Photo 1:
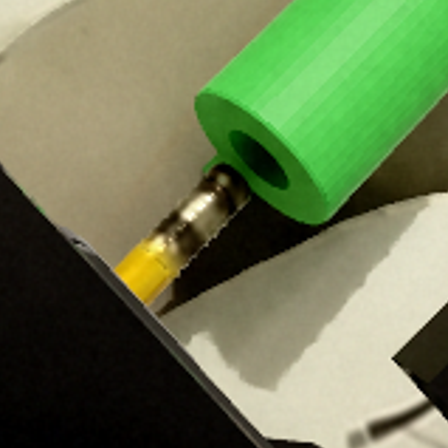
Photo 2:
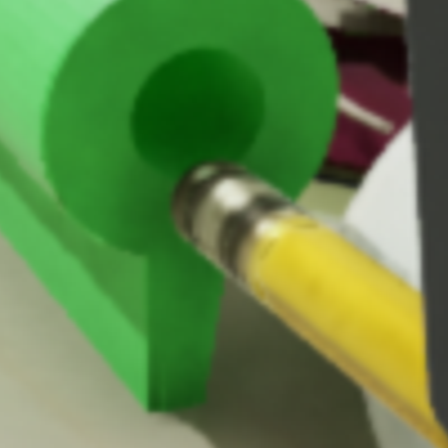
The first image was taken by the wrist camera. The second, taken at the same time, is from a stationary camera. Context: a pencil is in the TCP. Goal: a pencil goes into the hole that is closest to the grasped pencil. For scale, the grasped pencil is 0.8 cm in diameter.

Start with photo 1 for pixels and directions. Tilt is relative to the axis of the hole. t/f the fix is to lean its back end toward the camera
false
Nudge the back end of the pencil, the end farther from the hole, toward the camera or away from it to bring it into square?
Away from it
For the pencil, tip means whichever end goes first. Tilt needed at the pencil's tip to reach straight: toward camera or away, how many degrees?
Toward, 2°
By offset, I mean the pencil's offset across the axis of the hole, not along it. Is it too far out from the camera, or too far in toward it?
Too far out from the camera, 7.0 mm.
